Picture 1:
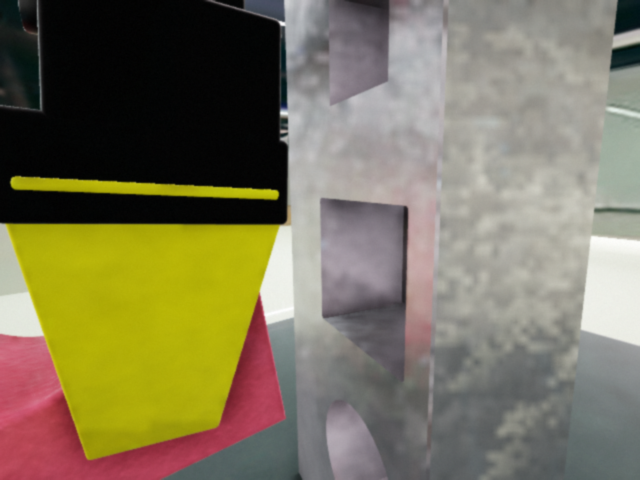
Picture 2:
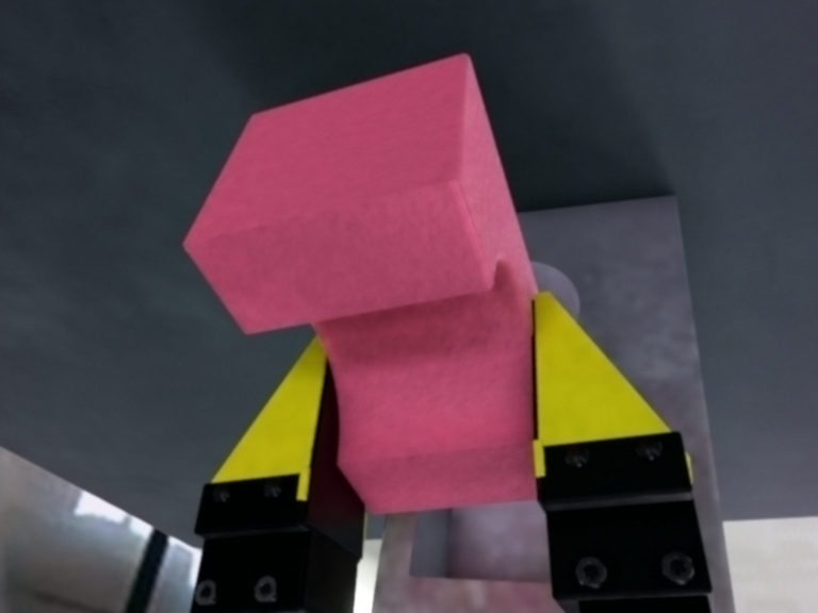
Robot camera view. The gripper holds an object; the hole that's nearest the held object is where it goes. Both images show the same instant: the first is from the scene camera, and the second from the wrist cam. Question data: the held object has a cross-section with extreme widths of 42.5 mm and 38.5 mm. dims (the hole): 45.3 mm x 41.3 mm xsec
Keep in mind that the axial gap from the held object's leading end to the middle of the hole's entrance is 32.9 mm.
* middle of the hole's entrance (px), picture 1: (354, 275)
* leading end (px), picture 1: (239, 303)
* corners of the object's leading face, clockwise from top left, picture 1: (205, 223), (248, 227), (287, 420), (233, 348)
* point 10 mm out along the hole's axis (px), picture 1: (322, 279)
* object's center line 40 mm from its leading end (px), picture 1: (34, 366)
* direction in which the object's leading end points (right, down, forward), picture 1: [0.87, -0.22, 0.44]
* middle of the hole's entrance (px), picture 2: (501, 499)
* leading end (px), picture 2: (467, 430)
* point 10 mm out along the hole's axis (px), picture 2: (494, 483)
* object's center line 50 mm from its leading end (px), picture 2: (392, 268)
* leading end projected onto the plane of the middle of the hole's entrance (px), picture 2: (495, 490)
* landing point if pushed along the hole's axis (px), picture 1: (357, 284)
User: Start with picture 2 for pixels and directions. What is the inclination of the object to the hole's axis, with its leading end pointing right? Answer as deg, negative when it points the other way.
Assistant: 0
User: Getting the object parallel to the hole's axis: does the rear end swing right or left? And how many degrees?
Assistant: 0°
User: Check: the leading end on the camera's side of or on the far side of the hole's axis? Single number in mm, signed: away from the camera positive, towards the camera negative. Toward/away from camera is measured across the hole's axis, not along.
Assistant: +2.8
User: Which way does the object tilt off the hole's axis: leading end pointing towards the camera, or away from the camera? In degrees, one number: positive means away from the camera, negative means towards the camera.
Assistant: -8
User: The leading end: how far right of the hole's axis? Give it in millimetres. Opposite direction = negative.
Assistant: -0.4
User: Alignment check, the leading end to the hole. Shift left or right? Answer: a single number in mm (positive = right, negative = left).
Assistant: +0.4
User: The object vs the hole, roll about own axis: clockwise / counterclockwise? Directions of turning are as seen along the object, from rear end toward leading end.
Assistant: counterclockwise
